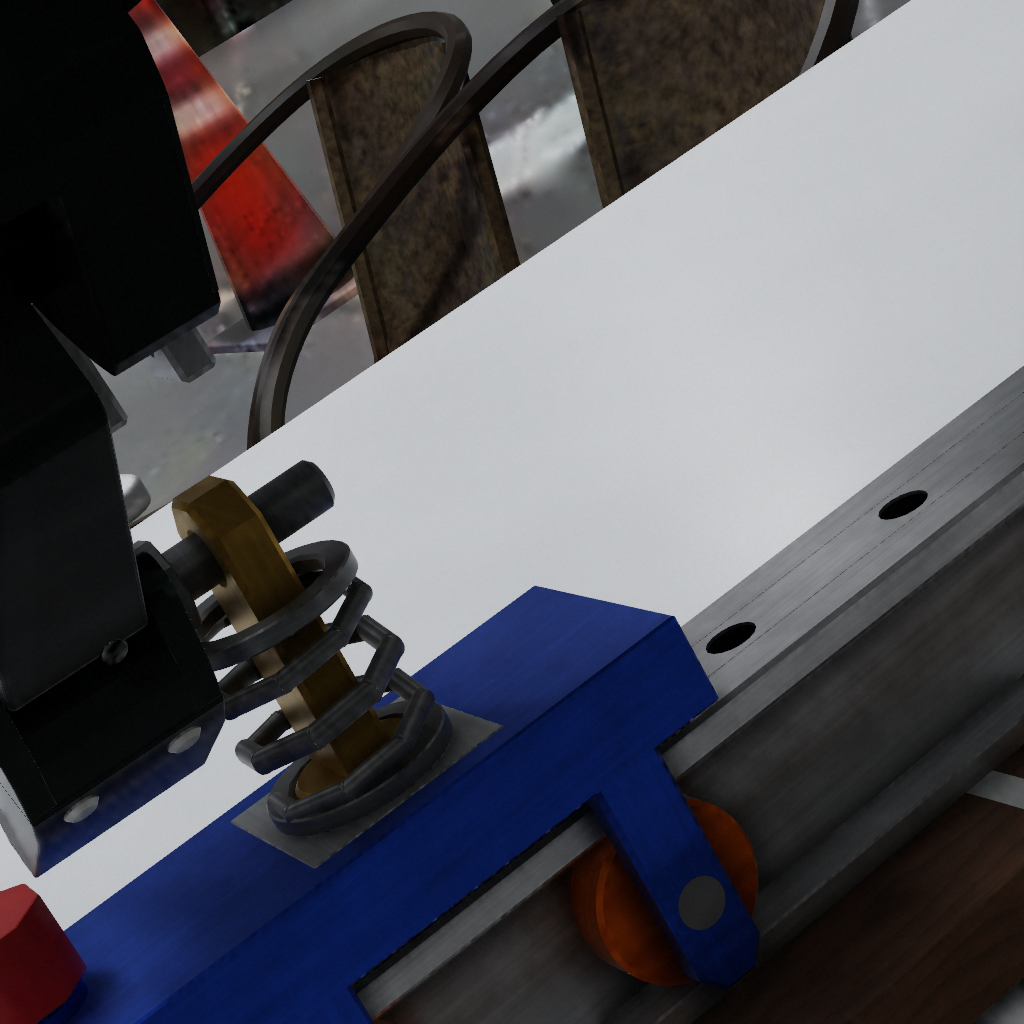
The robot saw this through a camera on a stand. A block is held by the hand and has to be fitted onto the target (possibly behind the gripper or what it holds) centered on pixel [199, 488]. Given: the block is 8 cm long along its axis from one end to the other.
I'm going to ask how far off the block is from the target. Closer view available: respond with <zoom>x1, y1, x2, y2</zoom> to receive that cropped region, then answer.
<zoom>30, 310, 260, 540</zoom>
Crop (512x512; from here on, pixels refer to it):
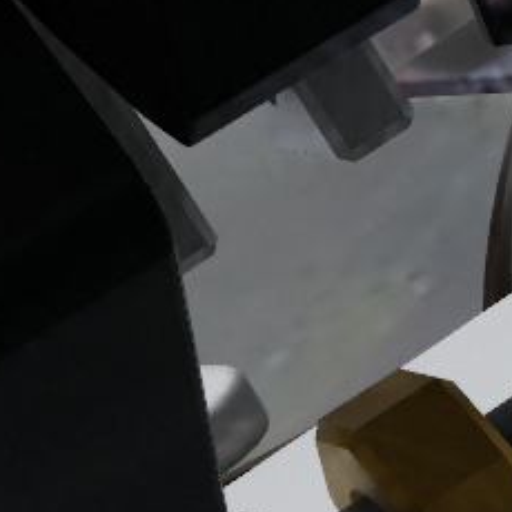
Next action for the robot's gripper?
Tilt the block's tail end 2° to the right and 5° nearer to the camera, pivoting on its lower end. Then push it straight on.
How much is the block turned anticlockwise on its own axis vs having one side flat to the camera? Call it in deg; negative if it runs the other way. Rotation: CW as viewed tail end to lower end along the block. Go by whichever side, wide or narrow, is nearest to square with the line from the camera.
6
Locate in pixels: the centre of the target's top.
[377, 398]
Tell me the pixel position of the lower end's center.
[255, 200]
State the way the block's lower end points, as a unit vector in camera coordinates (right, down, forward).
[0.51, 0.83, 0.23]
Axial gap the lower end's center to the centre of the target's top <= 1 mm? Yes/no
No
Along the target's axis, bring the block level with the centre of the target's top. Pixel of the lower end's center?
[375, 400]
